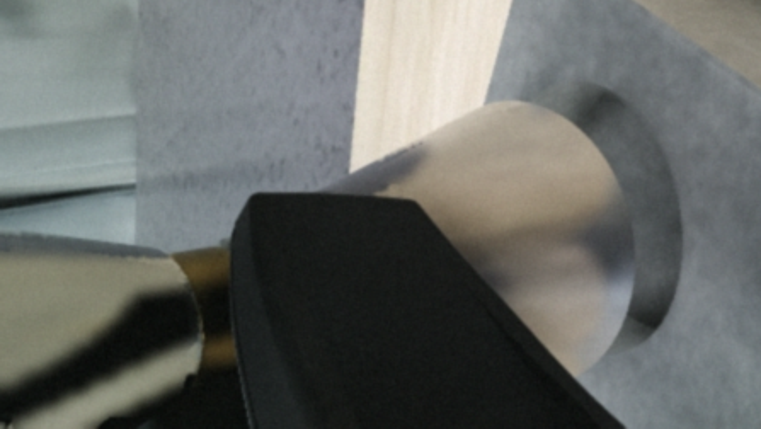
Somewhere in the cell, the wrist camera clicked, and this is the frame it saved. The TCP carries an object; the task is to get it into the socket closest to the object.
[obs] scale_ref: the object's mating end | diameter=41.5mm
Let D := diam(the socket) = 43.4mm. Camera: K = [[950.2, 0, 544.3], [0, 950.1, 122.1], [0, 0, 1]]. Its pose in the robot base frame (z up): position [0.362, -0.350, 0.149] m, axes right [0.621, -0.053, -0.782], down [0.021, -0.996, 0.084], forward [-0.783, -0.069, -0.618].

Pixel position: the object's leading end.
[514, 243]

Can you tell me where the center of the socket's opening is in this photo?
[581, 217]

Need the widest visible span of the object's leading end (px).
288 px

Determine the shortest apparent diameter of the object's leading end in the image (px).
217 px

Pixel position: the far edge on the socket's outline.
[504, 233]

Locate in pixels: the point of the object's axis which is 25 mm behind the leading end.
[387, 272]

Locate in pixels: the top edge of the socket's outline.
[555, 84]

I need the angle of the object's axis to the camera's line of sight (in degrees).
41°

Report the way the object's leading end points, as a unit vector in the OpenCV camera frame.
[0.61, -0.04, 0.79]

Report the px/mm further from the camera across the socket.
4.0

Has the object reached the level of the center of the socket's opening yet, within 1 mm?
no

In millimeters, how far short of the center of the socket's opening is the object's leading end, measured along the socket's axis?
15.5 mm

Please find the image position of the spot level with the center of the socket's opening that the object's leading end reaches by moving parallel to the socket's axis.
[594, 227]

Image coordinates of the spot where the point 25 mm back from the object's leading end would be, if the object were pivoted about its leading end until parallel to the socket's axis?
[360, 274]

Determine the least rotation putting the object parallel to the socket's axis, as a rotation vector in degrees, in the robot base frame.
[2, -14, 0]

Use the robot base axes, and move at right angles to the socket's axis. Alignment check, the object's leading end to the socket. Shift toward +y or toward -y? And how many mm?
+y, 1.2 mm

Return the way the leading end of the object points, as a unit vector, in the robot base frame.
[-0.24, -0.04, -0.97]

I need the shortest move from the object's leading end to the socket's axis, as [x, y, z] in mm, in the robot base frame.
[-3.0, 1.2, 0.0]

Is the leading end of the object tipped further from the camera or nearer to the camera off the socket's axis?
further

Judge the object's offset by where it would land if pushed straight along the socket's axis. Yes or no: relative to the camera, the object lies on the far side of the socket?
No

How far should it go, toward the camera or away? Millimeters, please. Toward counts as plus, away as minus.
-2.6 mm
